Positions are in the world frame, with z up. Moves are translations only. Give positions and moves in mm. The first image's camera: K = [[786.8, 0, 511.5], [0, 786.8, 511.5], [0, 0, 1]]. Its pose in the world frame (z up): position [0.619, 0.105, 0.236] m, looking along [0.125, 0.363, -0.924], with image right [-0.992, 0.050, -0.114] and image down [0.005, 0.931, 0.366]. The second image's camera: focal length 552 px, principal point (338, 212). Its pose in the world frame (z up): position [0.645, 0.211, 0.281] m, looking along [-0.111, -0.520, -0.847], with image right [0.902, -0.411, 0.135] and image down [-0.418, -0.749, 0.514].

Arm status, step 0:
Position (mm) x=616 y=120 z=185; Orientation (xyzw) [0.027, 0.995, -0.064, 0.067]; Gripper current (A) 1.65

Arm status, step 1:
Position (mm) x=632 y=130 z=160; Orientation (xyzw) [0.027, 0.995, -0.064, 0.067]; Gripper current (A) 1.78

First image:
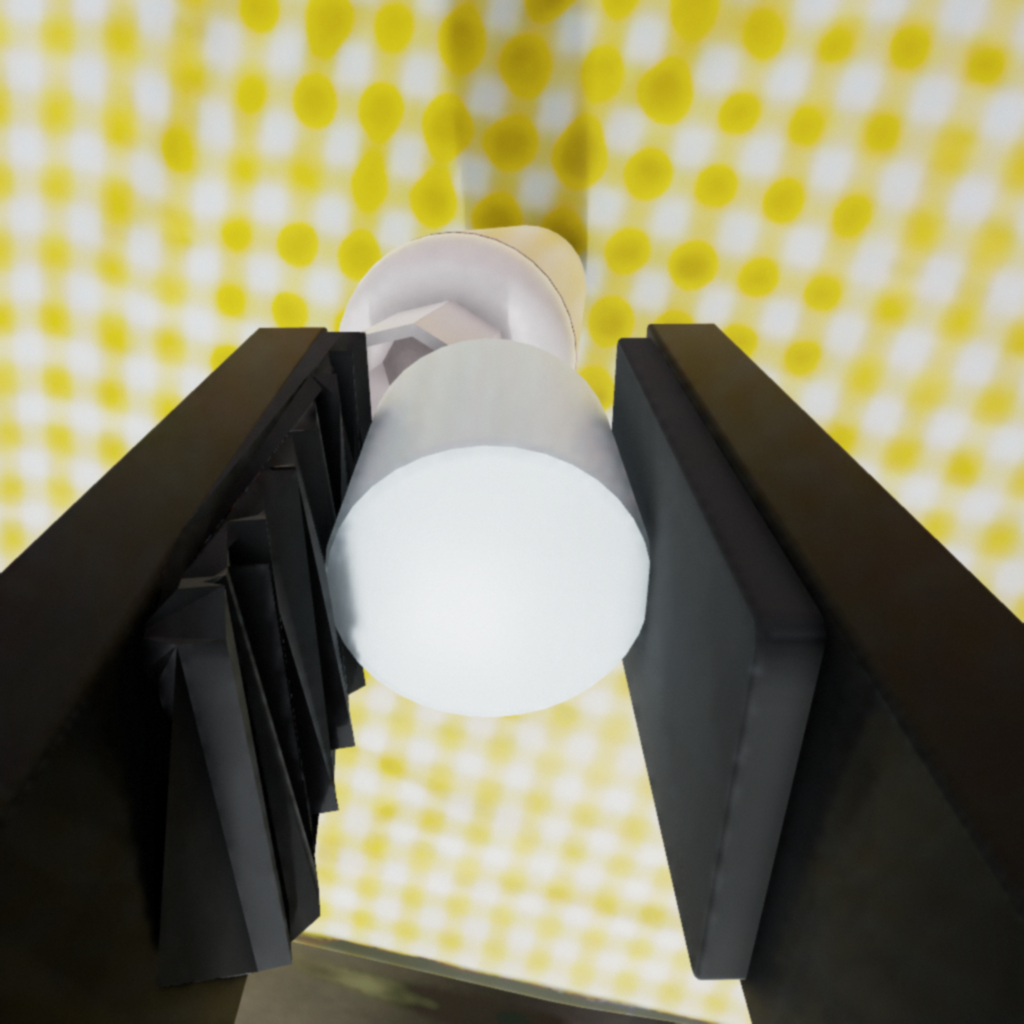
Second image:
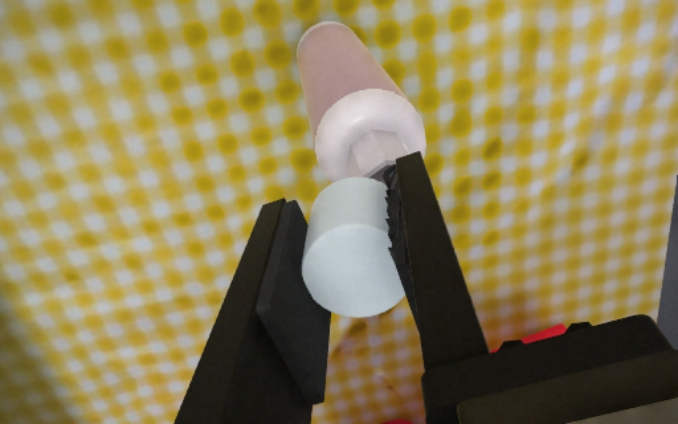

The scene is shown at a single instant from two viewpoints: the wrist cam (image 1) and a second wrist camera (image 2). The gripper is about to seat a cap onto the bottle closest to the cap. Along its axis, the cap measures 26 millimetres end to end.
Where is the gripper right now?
x=632 y=130 z=160
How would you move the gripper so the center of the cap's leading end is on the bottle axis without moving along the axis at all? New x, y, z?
x=644 y=127 z=160
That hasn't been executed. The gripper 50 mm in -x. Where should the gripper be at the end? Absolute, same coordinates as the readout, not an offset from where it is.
x=582 y=130 z=160
